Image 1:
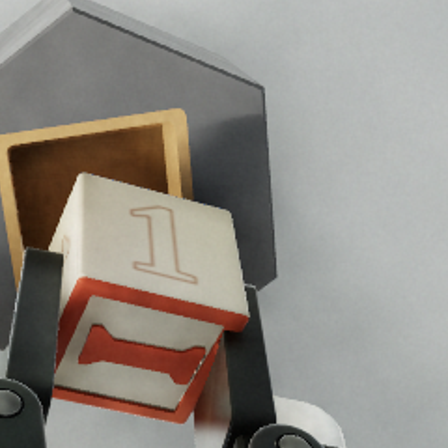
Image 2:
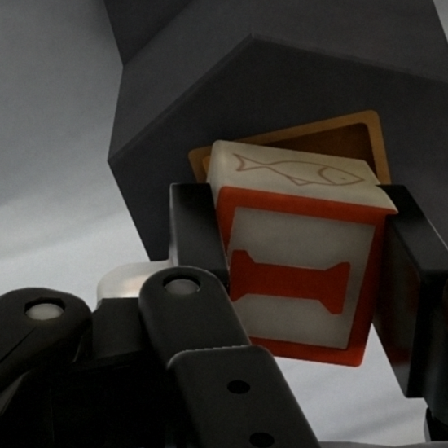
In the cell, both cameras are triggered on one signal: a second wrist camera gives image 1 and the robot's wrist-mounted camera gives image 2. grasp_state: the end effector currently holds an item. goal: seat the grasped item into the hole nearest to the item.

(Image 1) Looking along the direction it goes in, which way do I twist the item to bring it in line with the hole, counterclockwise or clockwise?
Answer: Twist it 24.6° counterclockwise.

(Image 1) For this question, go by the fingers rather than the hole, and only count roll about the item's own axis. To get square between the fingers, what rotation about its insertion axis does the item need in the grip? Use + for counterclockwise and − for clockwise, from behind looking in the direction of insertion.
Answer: 7.4°

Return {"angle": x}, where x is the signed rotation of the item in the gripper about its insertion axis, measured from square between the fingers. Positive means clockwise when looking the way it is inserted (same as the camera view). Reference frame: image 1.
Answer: {"angle": 7.4}

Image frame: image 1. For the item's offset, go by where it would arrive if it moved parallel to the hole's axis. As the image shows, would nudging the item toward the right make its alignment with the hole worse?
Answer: Yes

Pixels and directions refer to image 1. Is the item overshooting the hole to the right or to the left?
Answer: right

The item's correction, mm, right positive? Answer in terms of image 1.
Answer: -3 mm

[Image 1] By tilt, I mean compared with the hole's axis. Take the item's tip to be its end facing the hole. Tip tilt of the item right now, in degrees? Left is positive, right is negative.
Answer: -11.7°

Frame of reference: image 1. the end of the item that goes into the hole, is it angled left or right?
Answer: right

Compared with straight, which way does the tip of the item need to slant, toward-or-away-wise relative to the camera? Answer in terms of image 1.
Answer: Away from the camera

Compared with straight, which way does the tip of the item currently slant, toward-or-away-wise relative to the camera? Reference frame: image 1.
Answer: Toward the camera

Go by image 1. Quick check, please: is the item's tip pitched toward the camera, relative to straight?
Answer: Yes

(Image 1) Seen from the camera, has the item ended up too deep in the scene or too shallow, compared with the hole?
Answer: Too deep

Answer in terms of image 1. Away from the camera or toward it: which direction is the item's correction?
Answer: Toward the camera.

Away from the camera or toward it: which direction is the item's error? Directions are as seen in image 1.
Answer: Away from the camera.
